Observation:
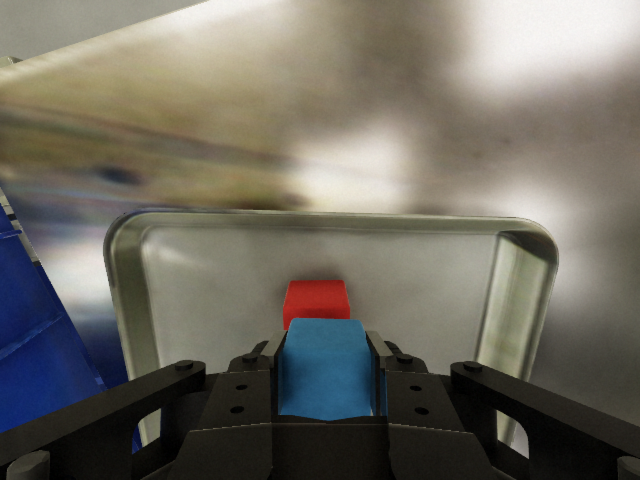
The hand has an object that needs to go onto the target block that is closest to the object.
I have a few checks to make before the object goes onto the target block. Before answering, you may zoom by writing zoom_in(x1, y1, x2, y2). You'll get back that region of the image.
zoom_in(220, 260, 420, 460)
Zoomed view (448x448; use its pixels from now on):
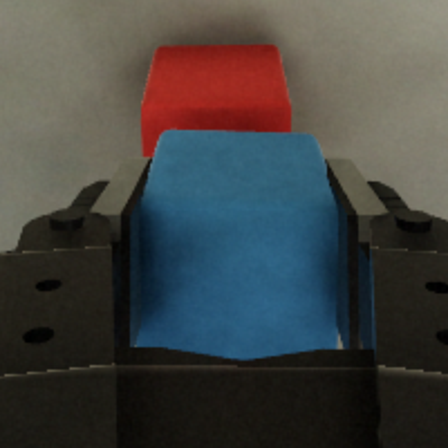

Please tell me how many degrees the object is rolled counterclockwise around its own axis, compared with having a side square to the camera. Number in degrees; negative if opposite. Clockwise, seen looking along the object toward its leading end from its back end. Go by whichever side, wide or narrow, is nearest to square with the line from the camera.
-2.0

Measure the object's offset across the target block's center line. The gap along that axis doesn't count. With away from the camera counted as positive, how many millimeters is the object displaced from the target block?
-2 mm

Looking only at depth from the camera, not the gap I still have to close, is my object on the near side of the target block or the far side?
It's on the near side.

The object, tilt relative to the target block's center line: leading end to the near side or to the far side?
far side

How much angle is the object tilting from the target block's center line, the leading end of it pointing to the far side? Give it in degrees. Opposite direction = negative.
10.1

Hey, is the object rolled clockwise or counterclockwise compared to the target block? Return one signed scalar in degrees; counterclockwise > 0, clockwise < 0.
-2.1
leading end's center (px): x=236, y=211
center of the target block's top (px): x=216, y=180
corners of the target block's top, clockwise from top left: x=140, y=109, x=290, y=106, x=288, y=247, x=148, y=249
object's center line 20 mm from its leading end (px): x=237, y=264
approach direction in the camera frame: [0.00, -0.28, 0.96]
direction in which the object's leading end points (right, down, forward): [0.01, -0.10, 0.99]
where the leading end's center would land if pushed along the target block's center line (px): x=235, y=174
